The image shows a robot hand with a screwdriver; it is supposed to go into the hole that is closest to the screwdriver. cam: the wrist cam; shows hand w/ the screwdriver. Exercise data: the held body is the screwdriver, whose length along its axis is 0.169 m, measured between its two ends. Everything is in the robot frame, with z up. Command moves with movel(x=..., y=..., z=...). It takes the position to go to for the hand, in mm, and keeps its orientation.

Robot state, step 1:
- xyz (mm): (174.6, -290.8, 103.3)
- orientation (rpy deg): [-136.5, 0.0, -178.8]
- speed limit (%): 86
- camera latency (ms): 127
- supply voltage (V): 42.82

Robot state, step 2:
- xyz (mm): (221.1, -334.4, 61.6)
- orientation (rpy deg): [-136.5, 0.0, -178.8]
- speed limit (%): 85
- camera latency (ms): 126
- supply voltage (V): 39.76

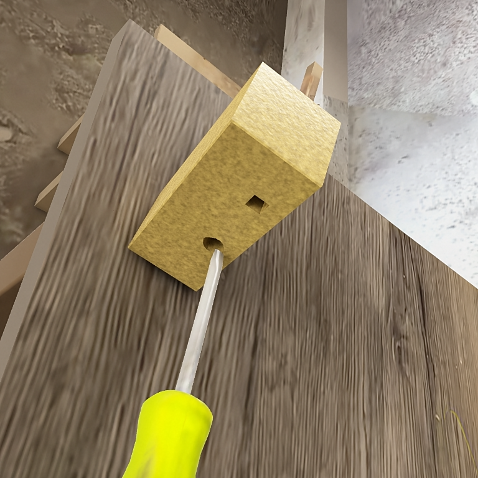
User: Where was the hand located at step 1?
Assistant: (174.6, -290.8, 103.3)
